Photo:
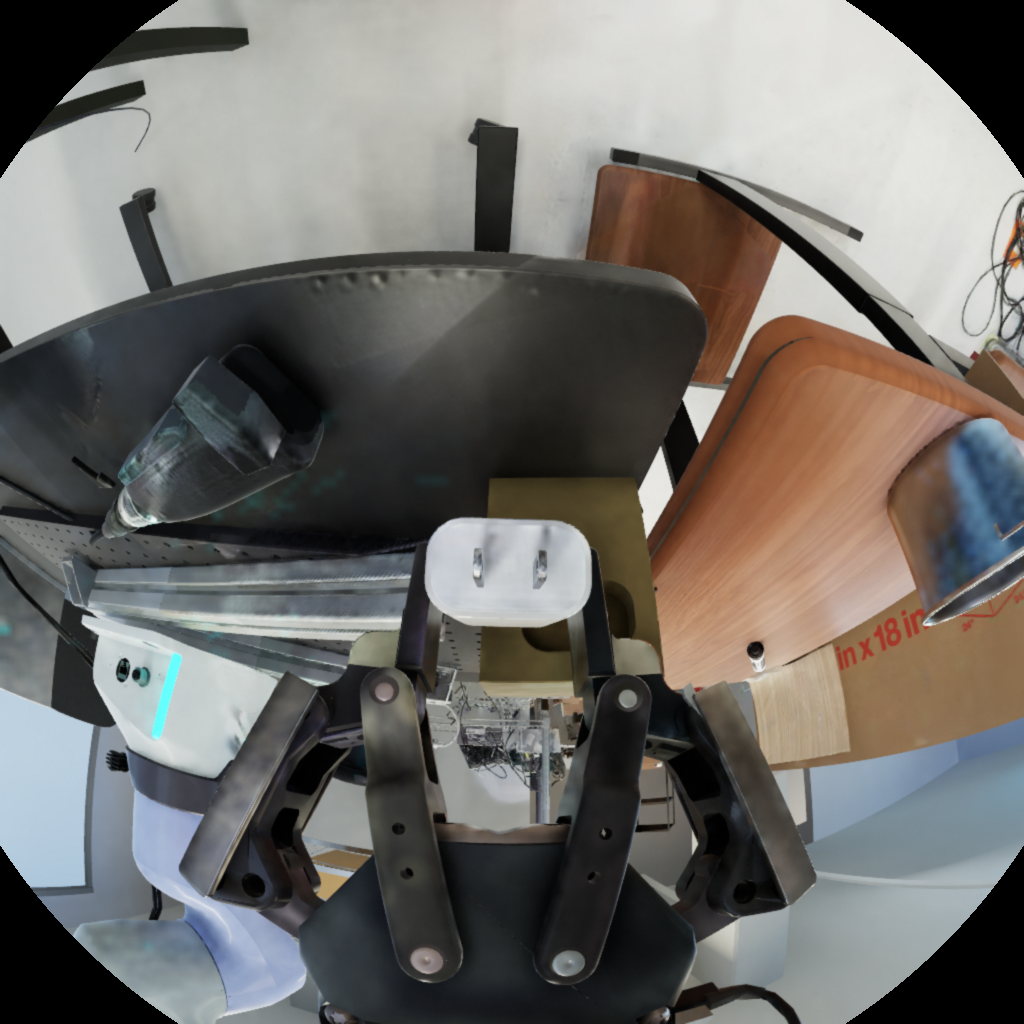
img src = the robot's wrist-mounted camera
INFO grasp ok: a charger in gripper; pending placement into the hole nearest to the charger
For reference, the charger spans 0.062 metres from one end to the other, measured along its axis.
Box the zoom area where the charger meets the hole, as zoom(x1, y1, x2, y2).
zoom(310, 290, 740, 720)
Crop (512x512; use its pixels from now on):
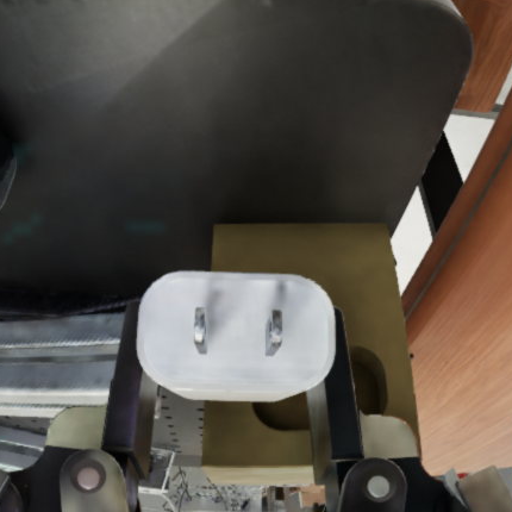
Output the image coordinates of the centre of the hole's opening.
(320, 387)
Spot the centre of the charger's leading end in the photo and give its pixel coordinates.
(233, 359)
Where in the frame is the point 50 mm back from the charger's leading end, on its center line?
(237, 327)
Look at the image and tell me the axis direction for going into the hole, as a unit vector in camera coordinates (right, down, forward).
[0.04, 0.55, 0.83]
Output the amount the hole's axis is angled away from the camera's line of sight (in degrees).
21°
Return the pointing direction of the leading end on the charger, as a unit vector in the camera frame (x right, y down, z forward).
[-0.03, 0.30, 0.95]
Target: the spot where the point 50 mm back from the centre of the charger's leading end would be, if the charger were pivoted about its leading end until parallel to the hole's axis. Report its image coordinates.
(219, 260)
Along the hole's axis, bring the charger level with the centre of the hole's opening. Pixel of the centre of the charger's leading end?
(236, 379)
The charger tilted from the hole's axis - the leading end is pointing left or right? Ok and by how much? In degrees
left, 6°
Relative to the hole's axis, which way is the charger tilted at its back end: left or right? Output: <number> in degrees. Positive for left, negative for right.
-6
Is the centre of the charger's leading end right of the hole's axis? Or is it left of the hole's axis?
left
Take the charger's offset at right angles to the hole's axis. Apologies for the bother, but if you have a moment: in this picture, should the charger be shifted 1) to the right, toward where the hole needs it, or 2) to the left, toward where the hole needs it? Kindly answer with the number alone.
1
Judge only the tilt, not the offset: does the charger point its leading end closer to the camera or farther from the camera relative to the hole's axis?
farther
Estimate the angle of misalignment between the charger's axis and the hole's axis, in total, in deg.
17°
